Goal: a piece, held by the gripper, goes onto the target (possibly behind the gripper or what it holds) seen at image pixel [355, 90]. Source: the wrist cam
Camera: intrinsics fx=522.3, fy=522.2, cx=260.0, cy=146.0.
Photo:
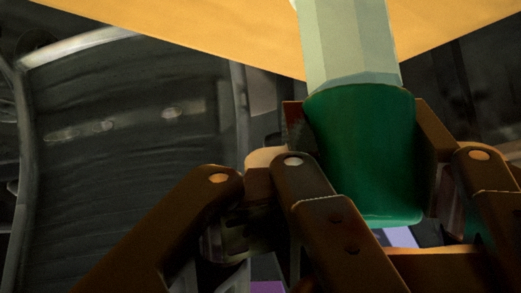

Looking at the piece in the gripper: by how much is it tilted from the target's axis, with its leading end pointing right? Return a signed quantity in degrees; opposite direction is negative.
6

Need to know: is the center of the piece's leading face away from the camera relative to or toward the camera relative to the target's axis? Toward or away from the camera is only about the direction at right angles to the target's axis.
away

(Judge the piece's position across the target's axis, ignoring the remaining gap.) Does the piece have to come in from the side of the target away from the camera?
Yes

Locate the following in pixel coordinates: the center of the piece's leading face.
(357, 100)

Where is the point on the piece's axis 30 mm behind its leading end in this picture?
(362, 196)

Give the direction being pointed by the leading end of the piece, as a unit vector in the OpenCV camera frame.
[-0.01, -0.97, 0.23]

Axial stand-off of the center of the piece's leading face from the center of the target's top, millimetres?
2.3 mm

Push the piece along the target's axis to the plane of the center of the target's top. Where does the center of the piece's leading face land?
(356, 93)
